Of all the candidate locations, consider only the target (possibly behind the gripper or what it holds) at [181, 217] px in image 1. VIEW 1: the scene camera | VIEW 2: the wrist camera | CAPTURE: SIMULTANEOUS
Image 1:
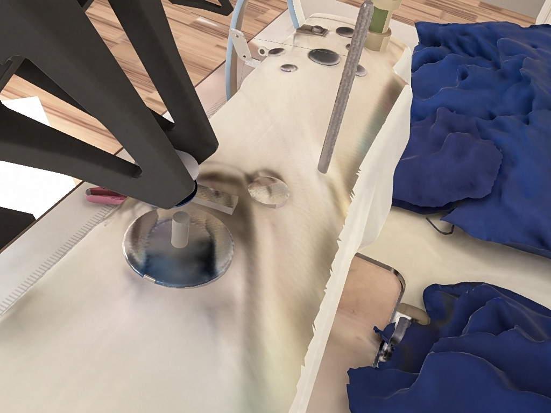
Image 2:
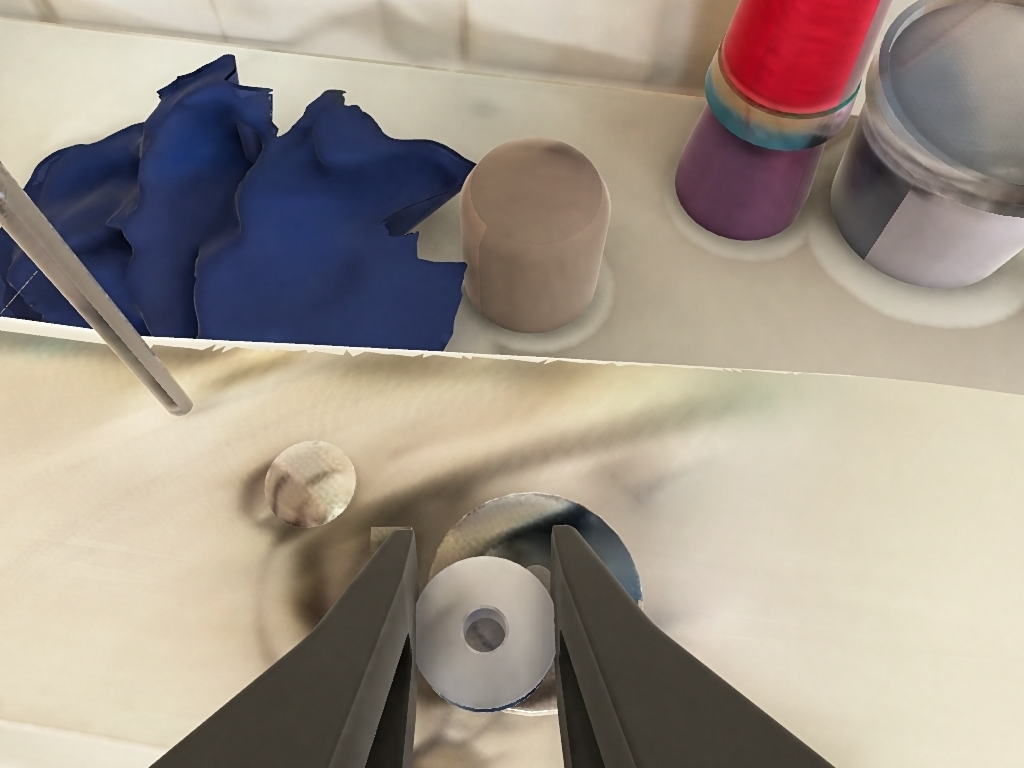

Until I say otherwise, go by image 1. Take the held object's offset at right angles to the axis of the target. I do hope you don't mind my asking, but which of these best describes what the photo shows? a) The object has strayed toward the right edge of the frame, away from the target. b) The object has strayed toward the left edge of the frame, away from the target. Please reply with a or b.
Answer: b
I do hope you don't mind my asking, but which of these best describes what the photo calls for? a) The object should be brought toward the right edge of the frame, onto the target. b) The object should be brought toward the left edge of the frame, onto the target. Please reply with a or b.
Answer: a
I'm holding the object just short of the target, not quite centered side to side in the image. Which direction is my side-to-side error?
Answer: Leftward.
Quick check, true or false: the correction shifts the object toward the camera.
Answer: True
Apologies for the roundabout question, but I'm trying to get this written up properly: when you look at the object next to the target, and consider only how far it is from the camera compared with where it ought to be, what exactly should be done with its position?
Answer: Move it closer to the camera
